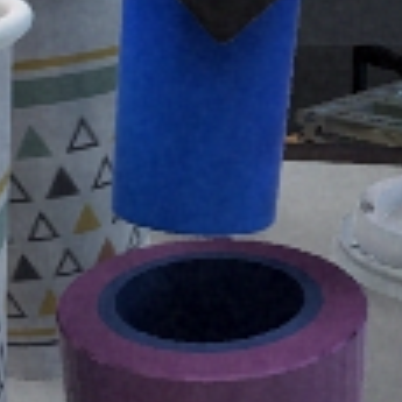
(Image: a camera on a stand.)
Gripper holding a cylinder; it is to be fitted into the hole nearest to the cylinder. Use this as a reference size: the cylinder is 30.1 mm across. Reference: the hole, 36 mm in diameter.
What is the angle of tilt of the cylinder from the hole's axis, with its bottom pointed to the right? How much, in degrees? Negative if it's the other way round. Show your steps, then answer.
Bottom at [192, 213]
20 mm back along its center line: [202, 103]
If it were straight, that would be at [187, 105]
The difference has a component of 14.4 px to the right
At about 5.8 px/mm, that's 14.4 / 5.8 = 2.5 mm
Its back end leans asin(2.5 / 20) = 7° that way, so its bottom points to the left
So: -7
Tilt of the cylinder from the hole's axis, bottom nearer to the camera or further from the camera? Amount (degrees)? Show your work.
If it were straight, the cylinder would be seen about 69° from end-on
It's seen about 75° from end-on
Its back end leans 75 - 69 = 6° further from the camera, so its bottom points nearer to the camera
So: nearer, 6°
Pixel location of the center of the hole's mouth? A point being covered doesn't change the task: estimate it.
[208, 296]
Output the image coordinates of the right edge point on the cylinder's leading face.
[275, 220]
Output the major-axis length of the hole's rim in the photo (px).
190 px
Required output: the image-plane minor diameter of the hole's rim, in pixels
85 px
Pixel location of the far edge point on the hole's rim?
[206, 258]
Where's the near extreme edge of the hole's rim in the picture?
[211, 343]
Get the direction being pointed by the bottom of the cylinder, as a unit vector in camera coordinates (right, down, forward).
[-0.06, 0.96, 0.29]
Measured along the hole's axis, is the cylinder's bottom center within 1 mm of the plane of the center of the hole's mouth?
no
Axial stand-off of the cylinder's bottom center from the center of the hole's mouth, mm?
17.2 mm
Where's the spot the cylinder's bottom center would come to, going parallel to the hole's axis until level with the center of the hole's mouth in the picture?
[196, 298]
